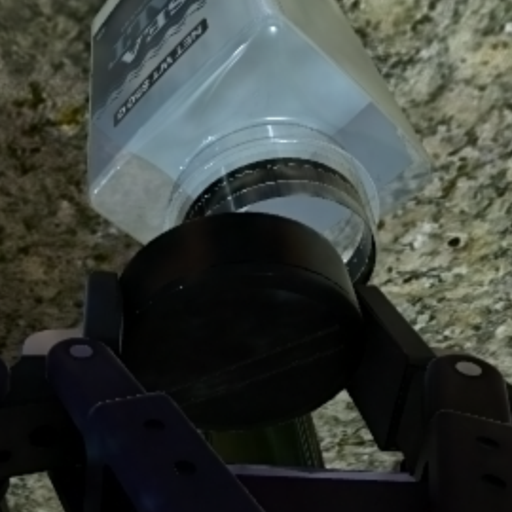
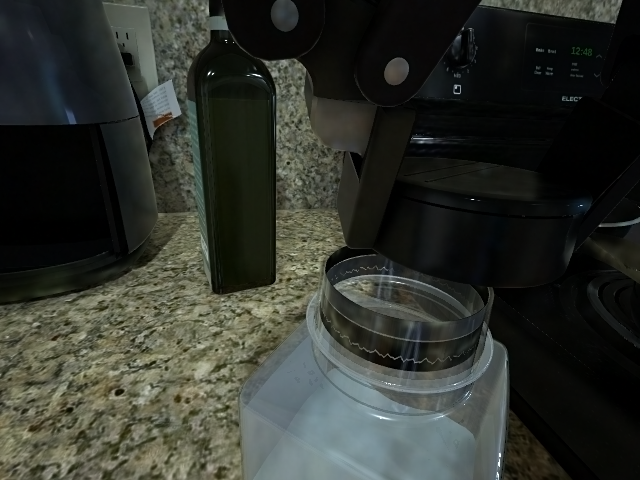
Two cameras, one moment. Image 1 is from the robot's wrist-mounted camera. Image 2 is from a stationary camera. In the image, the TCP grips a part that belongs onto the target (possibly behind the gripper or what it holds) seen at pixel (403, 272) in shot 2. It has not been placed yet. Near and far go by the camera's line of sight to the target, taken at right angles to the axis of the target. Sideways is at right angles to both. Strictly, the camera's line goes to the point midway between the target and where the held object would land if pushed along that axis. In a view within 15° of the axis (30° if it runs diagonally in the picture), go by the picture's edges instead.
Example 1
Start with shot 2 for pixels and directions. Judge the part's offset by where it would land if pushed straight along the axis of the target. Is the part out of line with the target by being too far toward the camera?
No
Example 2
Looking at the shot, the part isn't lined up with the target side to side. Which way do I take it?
Left
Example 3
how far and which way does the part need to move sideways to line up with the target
12 mm left
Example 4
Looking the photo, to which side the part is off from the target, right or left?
Right
